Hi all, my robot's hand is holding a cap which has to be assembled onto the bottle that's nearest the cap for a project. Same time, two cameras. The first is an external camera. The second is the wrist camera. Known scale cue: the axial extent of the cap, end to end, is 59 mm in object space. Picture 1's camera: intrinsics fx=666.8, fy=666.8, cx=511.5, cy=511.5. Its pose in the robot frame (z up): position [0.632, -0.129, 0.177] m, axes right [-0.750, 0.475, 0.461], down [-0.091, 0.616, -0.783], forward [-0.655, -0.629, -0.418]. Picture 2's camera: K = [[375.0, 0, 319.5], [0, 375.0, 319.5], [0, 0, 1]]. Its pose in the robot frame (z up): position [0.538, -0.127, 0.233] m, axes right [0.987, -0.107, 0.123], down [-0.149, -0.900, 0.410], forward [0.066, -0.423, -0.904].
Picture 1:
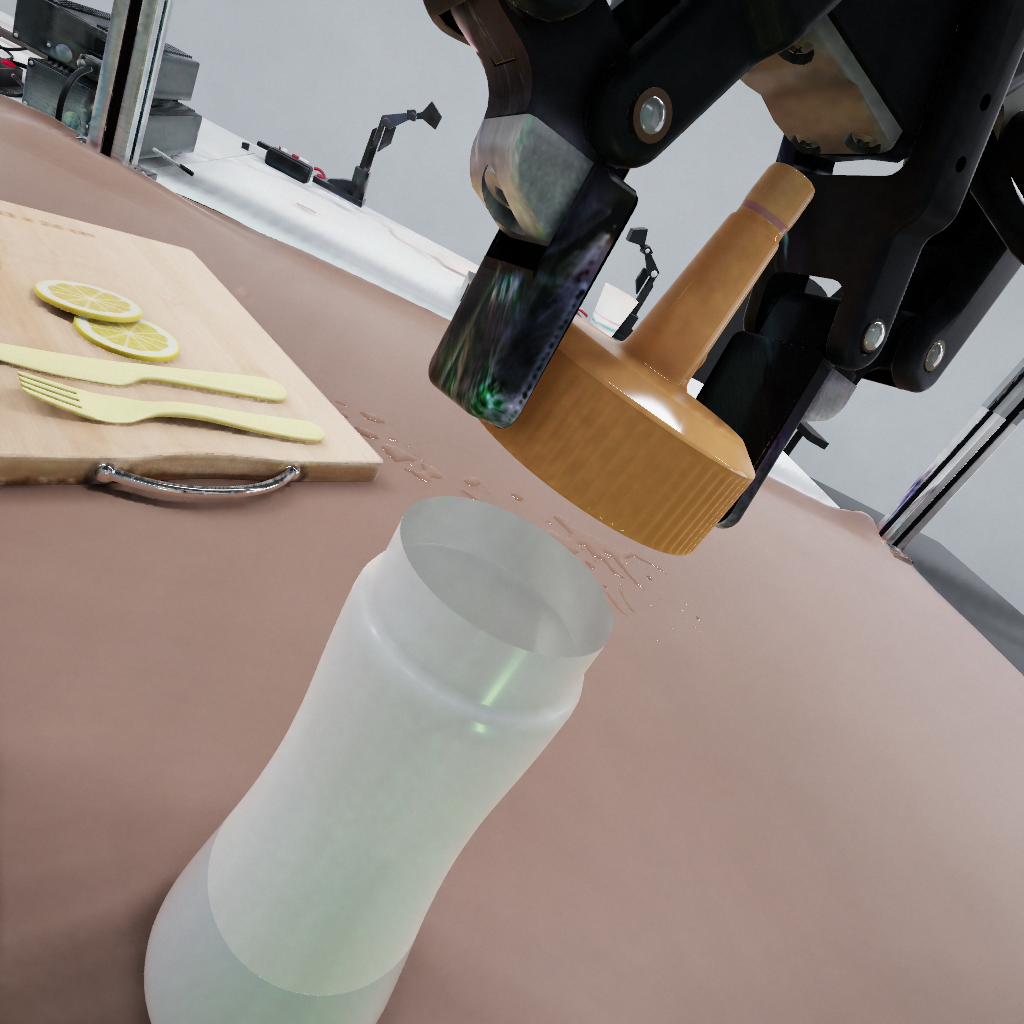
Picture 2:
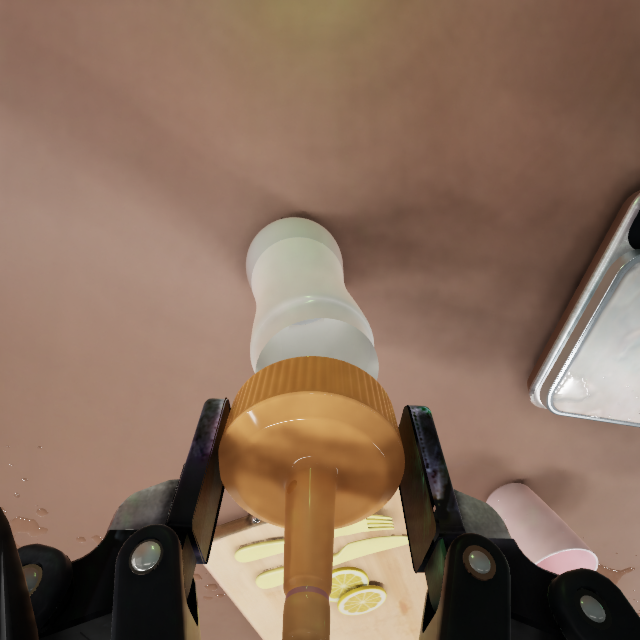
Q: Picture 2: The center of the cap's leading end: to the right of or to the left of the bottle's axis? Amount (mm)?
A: Left, 5.2 mm
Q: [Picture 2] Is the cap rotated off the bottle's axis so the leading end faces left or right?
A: Right
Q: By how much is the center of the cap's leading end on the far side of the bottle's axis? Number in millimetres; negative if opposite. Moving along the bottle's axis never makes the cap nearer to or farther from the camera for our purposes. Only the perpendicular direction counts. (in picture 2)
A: 3.2
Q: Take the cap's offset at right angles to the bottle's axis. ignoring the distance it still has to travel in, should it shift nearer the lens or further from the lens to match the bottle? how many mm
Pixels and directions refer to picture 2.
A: nearer the lens, 3.2 mm
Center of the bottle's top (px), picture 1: [481, 616]
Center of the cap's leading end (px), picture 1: [580, 463]
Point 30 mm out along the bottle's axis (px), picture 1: [551, 502]
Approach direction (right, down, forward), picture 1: [-0.46, 0.78, 0.42]
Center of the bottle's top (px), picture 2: [314, 356]
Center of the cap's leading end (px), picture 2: [312, 426]
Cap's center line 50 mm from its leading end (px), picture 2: [307, 593]
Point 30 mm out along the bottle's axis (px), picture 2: [323, 401]
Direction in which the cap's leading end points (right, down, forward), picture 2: [0.00, -0.42, 0.91]
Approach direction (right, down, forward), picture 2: [-0.12, -0.41, 0.90]
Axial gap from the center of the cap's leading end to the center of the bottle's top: 37.7 mm
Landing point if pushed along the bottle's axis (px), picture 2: [302, 365]
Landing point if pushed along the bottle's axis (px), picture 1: [492, 605]
